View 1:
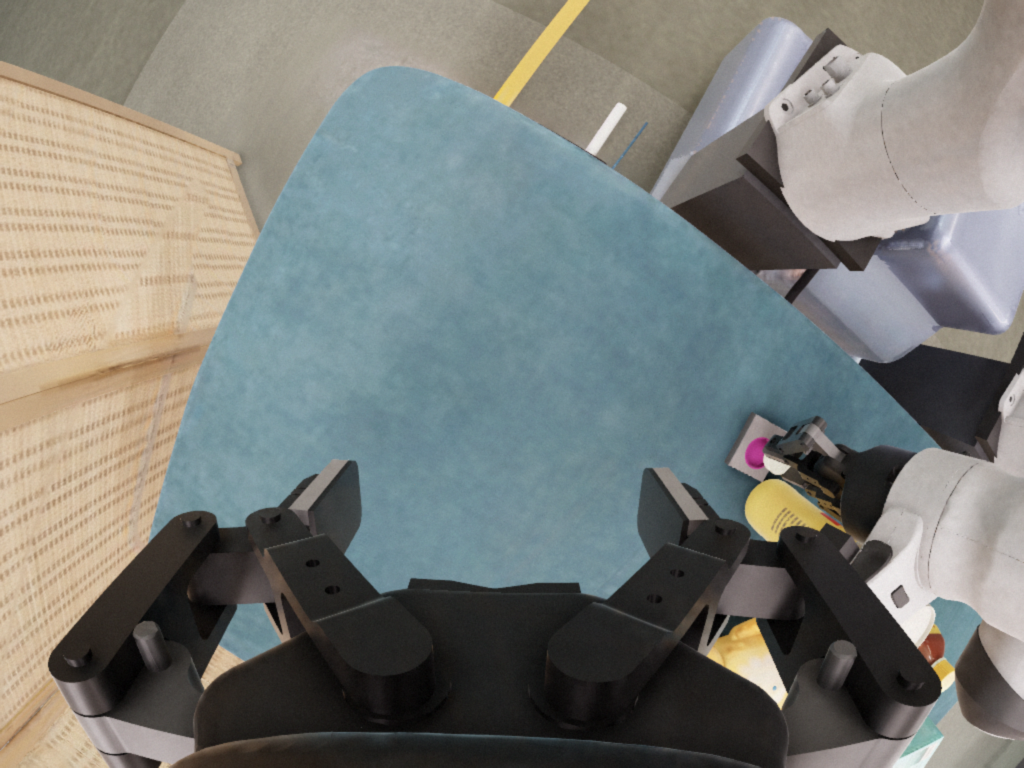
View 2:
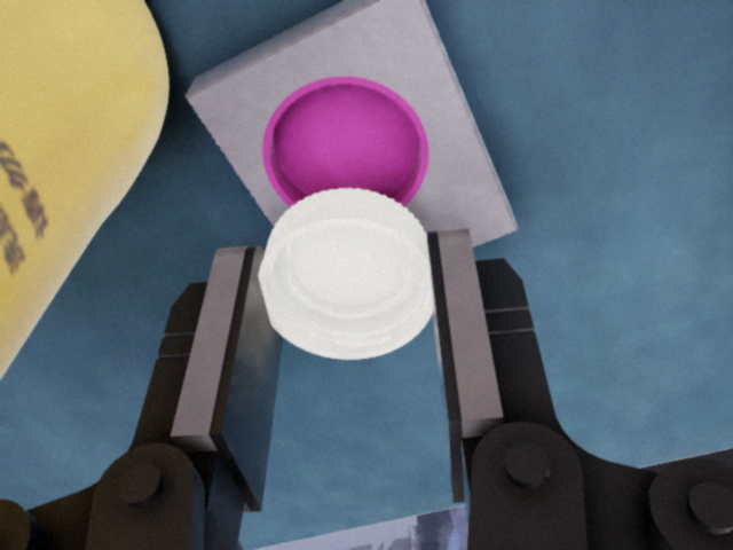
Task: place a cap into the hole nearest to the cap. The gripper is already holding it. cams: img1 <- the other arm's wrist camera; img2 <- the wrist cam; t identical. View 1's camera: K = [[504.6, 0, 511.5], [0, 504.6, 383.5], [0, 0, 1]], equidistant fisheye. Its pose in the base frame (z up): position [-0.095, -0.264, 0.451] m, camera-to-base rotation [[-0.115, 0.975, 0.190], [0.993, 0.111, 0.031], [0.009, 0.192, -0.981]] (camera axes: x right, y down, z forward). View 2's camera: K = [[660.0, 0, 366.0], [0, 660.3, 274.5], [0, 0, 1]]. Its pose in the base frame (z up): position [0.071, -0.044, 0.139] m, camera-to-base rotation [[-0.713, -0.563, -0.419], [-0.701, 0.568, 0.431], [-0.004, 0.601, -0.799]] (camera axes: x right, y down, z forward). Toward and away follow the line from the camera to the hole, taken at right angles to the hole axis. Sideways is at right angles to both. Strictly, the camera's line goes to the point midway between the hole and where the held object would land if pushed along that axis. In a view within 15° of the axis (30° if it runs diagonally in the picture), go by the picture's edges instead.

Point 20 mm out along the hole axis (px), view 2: (342, 209)
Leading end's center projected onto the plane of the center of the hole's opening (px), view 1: (763, 448)

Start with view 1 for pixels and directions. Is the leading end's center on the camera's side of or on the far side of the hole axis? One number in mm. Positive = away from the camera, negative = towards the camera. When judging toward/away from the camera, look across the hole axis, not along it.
1.1
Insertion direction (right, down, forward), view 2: [0.00, -0.60, 0.80]
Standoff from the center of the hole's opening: 25.3 mm
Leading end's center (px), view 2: (349, 256)
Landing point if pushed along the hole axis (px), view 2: (352, 186)
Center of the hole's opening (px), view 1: (759, 453)
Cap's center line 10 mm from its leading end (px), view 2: (347, 291)
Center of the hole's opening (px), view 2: (345, 157)
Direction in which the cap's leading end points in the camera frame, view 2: [0.02, -0.60, 0.80]

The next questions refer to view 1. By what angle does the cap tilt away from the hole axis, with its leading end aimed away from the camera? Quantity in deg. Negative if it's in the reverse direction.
-1
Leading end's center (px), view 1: (775, 456)

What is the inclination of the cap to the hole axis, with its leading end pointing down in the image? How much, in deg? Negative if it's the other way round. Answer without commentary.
0
